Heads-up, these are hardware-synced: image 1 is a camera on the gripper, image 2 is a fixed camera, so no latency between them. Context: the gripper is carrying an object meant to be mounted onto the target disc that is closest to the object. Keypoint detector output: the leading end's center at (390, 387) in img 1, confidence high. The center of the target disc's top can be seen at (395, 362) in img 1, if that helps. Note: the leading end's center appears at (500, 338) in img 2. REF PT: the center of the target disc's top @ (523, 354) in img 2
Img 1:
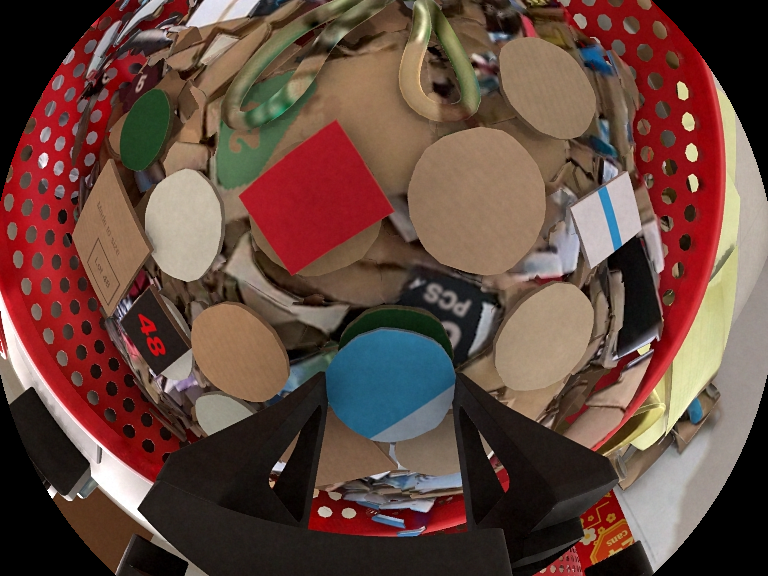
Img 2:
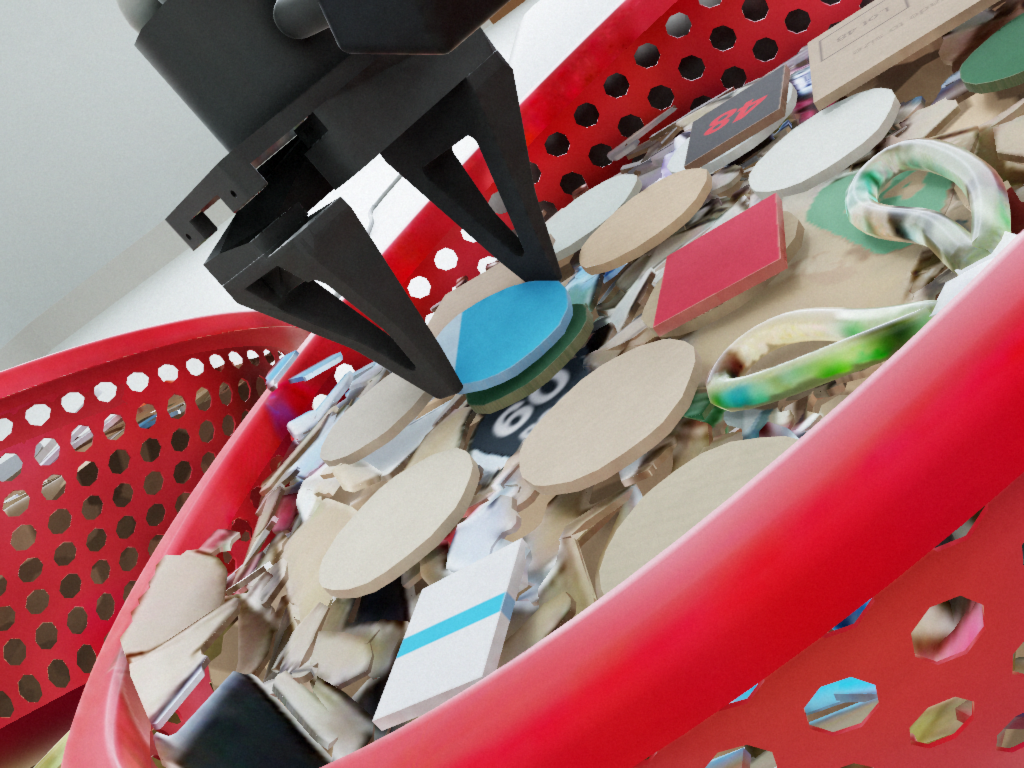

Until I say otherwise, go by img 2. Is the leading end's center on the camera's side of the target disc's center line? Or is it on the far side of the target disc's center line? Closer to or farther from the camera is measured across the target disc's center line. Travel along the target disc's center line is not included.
Far side
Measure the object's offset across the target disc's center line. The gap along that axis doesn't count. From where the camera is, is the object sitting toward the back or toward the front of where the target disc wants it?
back
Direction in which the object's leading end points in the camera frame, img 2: [0.45, 0.75, 0.48]
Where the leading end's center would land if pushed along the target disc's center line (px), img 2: (512, 353)
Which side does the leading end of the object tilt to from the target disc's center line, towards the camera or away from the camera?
Away
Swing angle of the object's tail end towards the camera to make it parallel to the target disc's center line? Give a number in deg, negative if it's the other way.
-10
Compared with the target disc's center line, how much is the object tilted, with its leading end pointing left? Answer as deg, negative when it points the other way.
7
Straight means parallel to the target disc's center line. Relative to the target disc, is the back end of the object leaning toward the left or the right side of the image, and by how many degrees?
Toward the right side, 7 degrees
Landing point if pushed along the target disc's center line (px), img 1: (390, 378)
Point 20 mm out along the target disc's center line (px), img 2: (487, 309)
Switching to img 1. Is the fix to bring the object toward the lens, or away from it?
Toward the lens, 9.1 mm.
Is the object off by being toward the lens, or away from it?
Away from the lens, 9.1 mm.
